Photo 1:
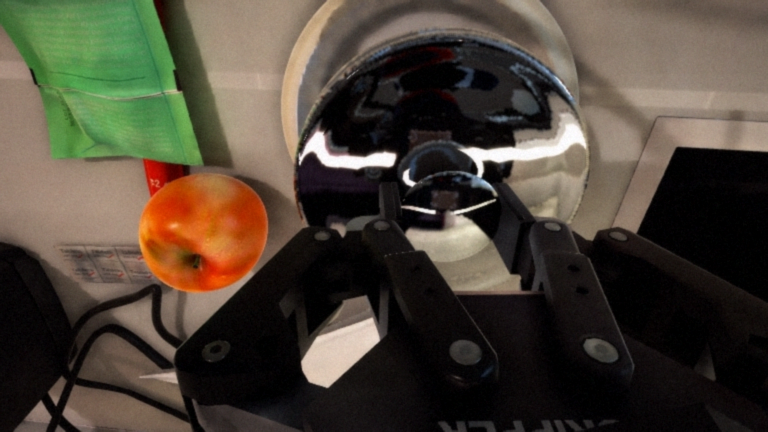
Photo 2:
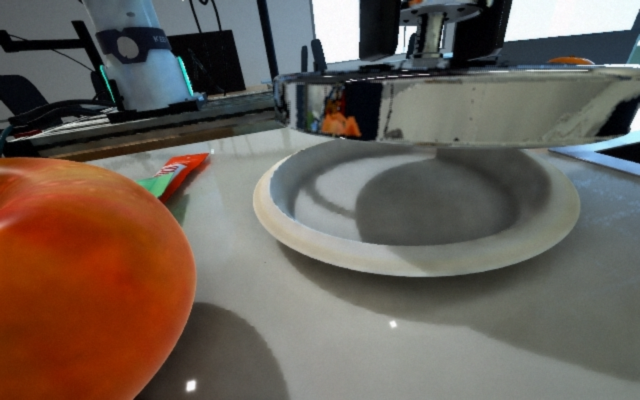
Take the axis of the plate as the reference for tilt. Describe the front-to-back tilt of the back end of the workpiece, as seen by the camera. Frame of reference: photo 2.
Leaning away from the camera

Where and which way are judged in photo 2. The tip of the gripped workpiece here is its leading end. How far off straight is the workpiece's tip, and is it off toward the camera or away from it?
5°, toward the camera

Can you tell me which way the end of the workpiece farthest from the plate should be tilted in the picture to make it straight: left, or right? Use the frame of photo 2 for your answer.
Left

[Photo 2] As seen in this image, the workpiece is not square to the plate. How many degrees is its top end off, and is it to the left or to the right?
4 degrees, to the right

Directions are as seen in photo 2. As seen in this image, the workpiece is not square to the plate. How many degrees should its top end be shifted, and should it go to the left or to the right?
4 degrees, to the left

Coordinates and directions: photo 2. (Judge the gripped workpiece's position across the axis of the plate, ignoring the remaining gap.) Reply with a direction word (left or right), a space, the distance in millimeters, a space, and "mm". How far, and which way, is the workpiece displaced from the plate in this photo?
right 10.2 mm

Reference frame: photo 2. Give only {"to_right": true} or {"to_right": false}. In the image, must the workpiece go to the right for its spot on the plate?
{"to_right": false}

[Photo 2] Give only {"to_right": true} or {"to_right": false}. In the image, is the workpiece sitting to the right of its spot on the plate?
{"to_right": true}

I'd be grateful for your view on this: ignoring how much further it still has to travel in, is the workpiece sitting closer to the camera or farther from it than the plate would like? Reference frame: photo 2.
closer

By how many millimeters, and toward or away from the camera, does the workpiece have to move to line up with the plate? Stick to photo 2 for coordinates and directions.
6.0 mm away from the camera.

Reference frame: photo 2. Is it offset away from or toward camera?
Toward
